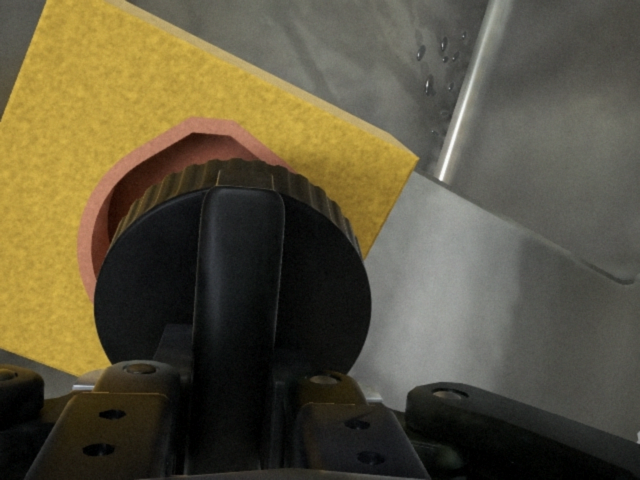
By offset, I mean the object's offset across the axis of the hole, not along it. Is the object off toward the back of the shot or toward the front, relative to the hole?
Toward the front
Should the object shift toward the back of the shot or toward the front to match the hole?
Toward the back
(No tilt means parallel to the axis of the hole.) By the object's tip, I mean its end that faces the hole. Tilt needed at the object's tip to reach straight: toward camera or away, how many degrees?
Away, 6°
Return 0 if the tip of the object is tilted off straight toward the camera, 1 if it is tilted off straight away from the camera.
0
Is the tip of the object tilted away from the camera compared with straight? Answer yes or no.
no
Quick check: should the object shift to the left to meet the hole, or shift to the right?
It should shift to the left.
